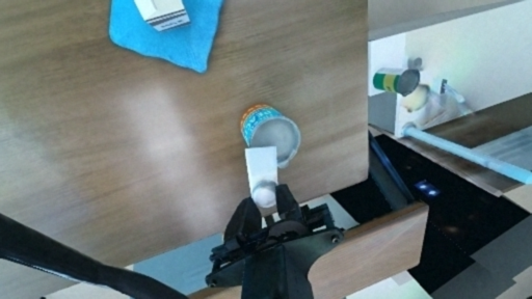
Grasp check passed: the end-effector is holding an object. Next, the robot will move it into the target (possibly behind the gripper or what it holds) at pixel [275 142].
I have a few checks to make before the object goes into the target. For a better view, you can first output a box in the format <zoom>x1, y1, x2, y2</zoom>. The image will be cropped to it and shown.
<zoom>170, 70, 310, 210</zoom>
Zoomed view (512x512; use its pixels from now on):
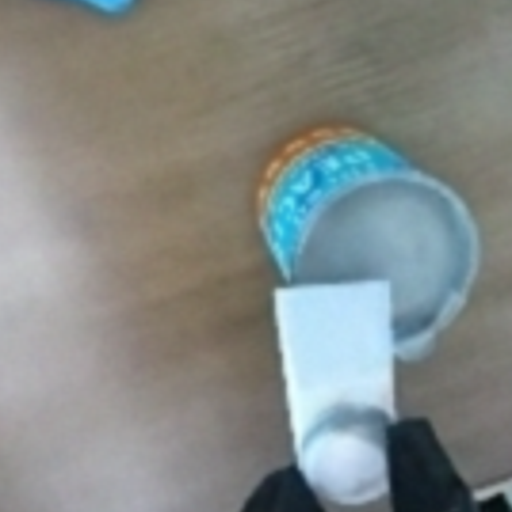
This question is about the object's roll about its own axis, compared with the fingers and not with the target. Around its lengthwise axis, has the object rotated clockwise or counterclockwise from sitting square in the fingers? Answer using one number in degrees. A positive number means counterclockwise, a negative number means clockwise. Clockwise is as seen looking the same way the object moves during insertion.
-25.2
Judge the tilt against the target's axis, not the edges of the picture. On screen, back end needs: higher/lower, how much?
Higher, 2.0°
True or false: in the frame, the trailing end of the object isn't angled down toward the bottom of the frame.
False
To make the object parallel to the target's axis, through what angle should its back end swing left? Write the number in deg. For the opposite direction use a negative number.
-9.4
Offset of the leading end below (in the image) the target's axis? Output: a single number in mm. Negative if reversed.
18
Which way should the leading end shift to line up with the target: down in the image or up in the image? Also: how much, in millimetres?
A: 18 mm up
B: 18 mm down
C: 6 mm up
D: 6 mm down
A
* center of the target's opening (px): [387, 267]
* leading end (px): [334, 327]
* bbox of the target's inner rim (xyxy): [299, 179, 471, 347]
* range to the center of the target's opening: 26.1 cm
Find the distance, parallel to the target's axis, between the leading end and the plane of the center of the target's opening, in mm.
Hard to tell at this size: probably 0 to 23 mm. A closer look would settle it.
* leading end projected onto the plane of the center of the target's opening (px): [330, 321]
